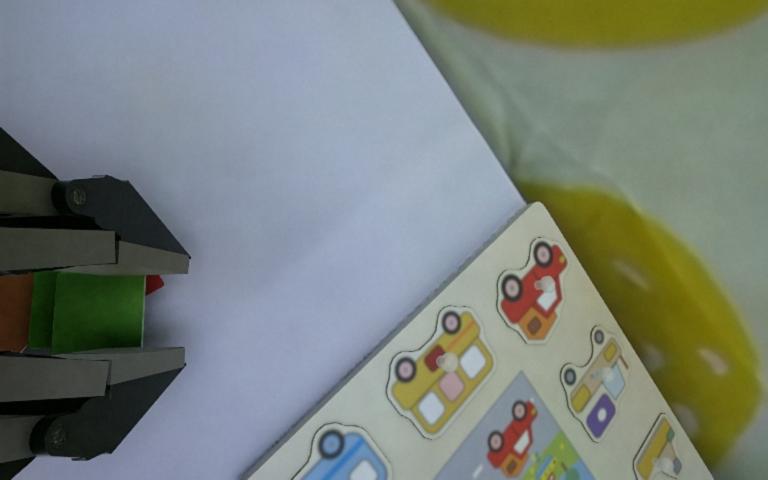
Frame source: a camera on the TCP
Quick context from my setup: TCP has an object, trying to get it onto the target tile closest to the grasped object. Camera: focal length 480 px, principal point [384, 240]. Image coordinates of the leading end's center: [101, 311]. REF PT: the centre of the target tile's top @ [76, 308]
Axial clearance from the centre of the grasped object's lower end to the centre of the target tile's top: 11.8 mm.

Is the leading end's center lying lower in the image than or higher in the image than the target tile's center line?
Lower

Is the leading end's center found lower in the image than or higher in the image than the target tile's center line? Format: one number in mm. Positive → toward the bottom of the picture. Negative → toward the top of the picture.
+1.2

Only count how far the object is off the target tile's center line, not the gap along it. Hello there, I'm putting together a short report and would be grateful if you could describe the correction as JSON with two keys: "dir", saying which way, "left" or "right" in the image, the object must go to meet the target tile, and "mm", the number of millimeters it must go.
{"dir": "left", "mm": 7.9}

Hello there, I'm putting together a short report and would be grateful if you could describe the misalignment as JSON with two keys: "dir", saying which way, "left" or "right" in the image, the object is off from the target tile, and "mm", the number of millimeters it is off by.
{"dir": "right", "mm": 7.9}

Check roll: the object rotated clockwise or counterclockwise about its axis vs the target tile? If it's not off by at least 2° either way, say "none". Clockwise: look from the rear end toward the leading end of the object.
none

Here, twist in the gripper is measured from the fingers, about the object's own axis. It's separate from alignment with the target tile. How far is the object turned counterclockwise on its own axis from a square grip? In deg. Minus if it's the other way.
0
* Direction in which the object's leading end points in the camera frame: [-0.25, 0.14, 0.96]
